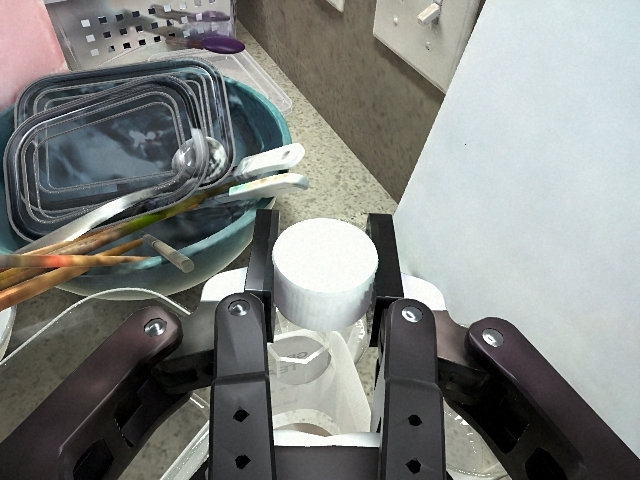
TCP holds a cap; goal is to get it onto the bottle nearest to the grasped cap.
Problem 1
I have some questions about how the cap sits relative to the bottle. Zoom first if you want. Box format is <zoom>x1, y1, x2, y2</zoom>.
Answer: <zoom>180, 200, 410, 430</zoom>
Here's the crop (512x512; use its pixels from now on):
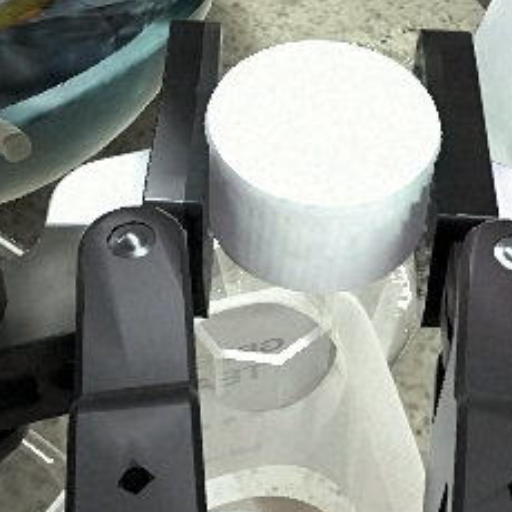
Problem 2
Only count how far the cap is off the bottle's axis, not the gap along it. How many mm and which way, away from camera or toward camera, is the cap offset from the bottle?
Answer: 0.8 mm away from the camera.
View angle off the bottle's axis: 30.7°
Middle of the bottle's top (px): (258, 290)
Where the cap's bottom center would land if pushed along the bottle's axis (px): (309, 288)
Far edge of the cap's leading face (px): (317, 123)
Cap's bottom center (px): (315, 202)
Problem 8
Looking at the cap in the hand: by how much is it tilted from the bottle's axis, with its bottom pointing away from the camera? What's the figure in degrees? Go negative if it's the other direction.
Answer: -5.0
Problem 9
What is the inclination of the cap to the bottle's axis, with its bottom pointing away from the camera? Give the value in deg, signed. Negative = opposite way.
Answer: -5.0
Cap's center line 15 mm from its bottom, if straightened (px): (321, 133)
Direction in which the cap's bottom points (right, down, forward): [-0.06, 0.72, 0.69]
